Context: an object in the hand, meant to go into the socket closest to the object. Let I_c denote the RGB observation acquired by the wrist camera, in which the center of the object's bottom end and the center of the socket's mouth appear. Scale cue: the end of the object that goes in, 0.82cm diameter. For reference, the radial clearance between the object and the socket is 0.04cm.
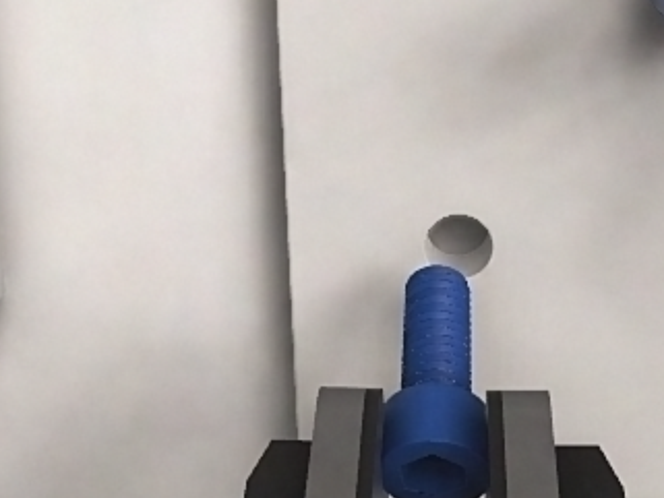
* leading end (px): (437, 287)
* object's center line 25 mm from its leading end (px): (434, 452)
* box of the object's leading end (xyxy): [405, 265, 470, 309]
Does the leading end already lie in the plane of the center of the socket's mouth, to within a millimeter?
no
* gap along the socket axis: 10 mm
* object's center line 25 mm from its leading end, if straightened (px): (438, 376)
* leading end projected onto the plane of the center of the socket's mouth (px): (437, 259)
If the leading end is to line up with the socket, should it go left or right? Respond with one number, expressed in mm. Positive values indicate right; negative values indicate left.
3
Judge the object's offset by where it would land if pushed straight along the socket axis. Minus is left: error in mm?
-3 mm
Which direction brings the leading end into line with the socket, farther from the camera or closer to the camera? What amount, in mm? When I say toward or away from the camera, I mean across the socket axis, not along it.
closer, 2 mm
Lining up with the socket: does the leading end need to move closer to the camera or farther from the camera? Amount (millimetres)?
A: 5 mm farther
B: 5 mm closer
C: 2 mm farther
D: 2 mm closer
D
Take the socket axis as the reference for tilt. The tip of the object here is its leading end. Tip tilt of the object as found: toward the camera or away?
As found, the tip is tilted 24.5° toward the camera.
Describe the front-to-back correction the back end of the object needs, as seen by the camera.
Leaning toward the camera
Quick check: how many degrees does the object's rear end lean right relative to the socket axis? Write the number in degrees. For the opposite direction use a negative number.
-1.6
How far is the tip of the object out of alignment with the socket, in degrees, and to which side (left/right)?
1.6 degrees, right
